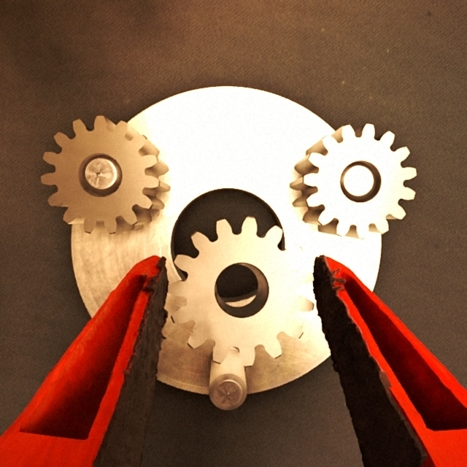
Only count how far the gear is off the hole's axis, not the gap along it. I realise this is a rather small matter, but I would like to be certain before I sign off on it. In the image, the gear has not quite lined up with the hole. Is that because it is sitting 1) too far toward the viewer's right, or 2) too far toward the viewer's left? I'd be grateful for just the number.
1
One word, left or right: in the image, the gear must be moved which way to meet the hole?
left
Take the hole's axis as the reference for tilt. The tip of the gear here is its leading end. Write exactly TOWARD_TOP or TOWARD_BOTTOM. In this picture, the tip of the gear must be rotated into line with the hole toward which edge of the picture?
TOWARD_TOP
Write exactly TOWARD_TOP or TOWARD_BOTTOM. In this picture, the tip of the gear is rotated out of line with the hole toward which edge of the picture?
TOWARD_BOTTOM
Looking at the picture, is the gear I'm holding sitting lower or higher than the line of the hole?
lower
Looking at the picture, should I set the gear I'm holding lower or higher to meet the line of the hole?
higher
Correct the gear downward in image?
No
